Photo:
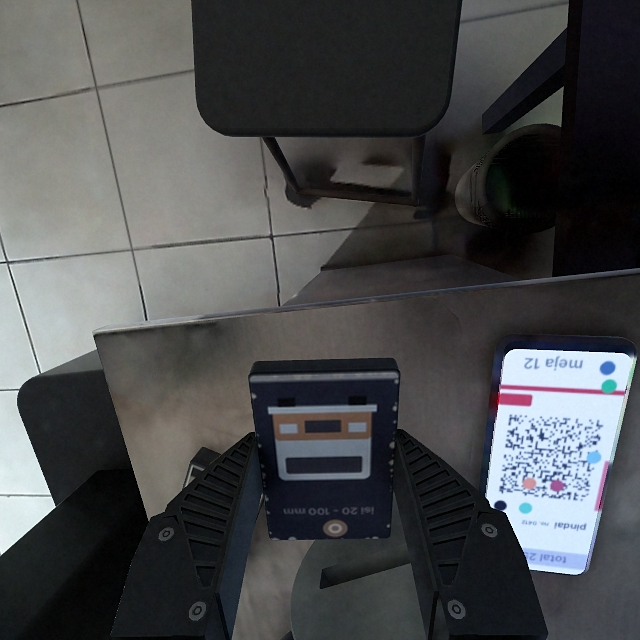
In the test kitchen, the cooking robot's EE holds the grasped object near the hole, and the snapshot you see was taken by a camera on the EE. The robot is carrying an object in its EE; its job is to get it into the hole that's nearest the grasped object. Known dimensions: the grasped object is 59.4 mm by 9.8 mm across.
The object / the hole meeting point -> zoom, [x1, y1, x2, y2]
[130, 260, 480, 610]
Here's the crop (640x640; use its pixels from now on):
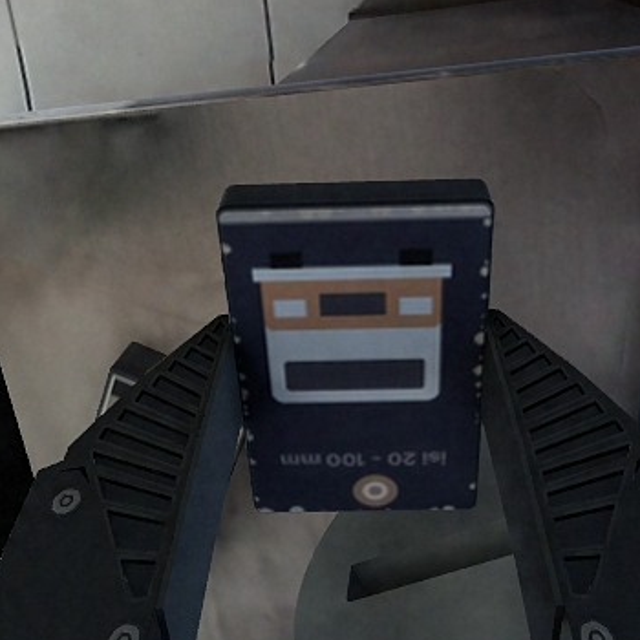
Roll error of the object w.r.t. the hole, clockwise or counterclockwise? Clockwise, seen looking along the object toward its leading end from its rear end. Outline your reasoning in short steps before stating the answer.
Across its leading end, its midline runs from (257, 498) to (472, 495)
Matched to the hole, that would run from (259, 488) to (474, 504)
So it's rolled about 6° counterclockwise
=> counterclockwise
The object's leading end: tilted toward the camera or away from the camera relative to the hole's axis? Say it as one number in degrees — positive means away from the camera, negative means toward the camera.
22
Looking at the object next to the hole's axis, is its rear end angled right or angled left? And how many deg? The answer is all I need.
20° right
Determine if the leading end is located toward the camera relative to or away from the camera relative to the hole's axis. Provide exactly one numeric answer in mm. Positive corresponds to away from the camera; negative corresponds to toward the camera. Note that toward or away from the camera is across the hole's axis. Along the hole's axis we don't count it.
4.4
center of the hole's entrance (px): (444, 554)
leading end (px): (364, 496)
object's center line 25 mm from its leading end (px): (362, 429)
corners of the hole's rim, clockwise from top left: (351, 565), (545, 505), (552, 542), (345, 603)
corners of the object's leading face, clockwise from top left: (260, 482), (470, 478), (476, 512), (255, 515)
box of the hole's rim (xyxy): [345, 505, 552, 603]
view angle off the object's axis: 36°
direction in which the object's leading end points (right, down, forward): [0.03, 0.92, 0.39]
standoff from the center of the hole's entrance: 25.9 mm
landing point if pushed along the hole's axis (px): (409, 568)
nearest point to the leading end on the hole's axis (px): (400, 481)
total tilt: 29°
